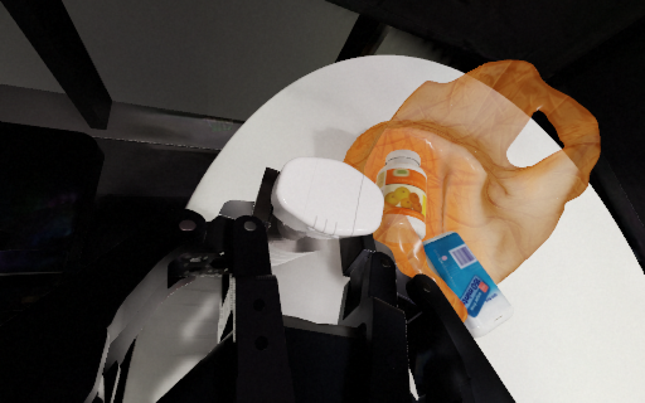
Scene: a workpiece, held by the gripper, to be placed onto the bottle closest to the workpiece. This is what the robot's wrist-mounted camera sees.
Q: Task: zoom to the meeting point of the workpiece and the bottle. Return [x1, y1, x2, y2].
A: [260, 110, 420, 270]
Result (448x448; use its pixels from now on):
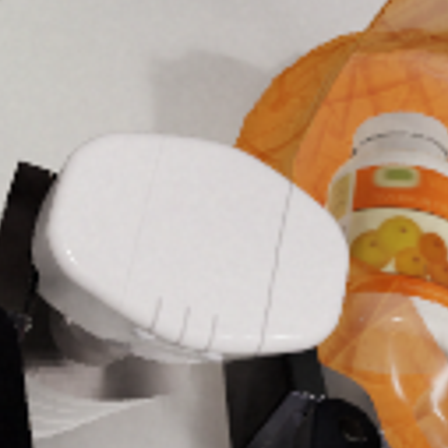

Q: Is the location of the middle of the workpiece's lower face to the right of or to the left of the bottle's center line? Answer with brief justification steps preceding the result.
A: Leading end at [164, 268], bottle at [111, 308]
Gap along the axis ≈ 17.4 mm
Pushed straight on, it lands at [129, 295]
Its miss has a component of 18.2 px to the right
Scale that way ≈ 5.03 px/mm
Offset = 18.2 / 5.03 = 3.6 mm
Answer: right

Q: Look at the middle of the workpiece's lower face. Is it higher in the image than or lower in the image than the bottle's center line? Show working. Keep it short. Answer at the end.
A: Leading end at [164, 268], bottle at [111, 308]
Gap along the axis ≈ 17.4 mm
Pushed straight on, it lands at [129, 295]
Its miss has a component of 14.5 px toward the top of the picture
Scale that way ≈ 5.07 px/mm
Offset = 14.5 / 5.07 = 2.9 mm
Answer: higher

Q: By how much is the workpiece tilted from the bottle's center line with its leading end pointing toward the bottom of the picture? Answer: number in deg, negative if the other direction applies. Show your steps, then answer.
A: Leading end at [164, 268]
20 mm back along its center line: [211, 242]
If it were straight, that would be at [217, 227]
The difference has a component of 15.9 px toward the bottom of the picture
At about 6.48 px/mm, that's 15.9 / 6.48 = 2.5 mm
Its rear end leans asin(2.5 / 20) = 7° that way, so its leading end points toward the top of the picture
Answer: -7

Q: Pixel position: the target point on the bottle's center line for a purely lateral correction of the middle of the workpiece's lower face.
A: [144, 282]

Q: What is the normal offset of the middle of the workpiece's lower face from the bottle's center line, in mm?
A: 4.6 mm
